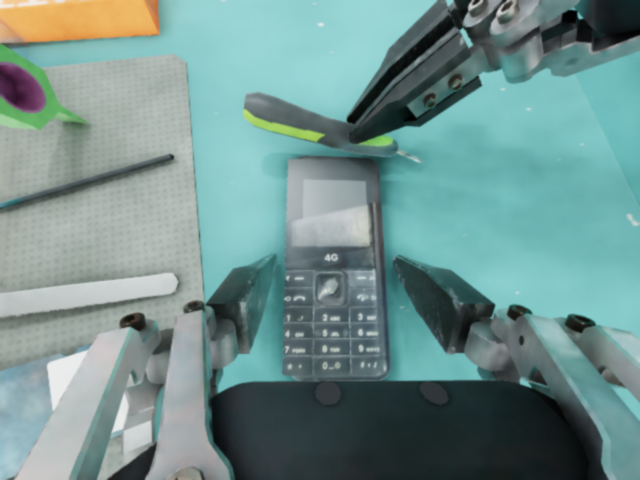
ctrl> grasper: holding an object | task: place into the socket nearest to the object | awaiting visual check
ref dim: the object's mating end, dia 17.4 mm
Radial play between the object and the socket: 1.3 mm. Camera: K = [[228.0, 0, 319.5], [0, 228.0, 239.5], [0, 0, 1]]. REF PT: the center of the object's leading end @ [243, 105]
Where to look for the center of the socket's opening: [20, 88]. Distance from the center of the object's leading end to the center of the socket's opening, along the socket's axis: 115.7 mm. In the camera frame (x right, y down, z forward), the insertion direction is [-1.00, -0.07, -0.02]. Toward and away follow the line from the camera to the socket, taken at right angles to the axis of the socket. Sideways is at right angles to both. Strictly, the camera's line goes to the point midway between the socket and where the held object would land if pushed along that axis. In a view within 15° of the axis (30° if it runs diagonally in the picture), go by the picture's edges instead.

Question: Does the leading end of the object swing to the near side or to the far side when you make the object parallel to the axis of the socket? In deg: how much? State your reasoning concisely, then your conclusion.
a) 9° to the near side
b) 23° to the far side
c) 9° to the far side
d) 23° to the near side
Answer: If it were straight, the object would be seen about 73° from end-on
It's seen about 82° from end-on
Its tail end leans 82 - 73 = 9° to the far side, so its leading end points to the near side
Final answer: c
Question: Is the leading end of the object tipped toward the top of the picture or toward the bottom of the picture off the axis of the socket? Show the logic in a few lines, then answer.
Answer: Leading end at [243, 105]
50 mm back along its center line: [331, 132]
If it were straight, that would be at [337, 112]
The difference has a component of 20.5 px toward the bottom of the picture
At about 2.0 px/mm, that's 20.5 / 2.0 = 10.2 mm
Its tail end leans asin(10.2 / 50) = 12° that way, so its leading end points toward the top of the picture
Final answer: Up
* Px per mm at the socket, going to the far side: 2.2
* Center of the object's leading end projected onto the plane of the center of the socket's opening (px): [22, 88]
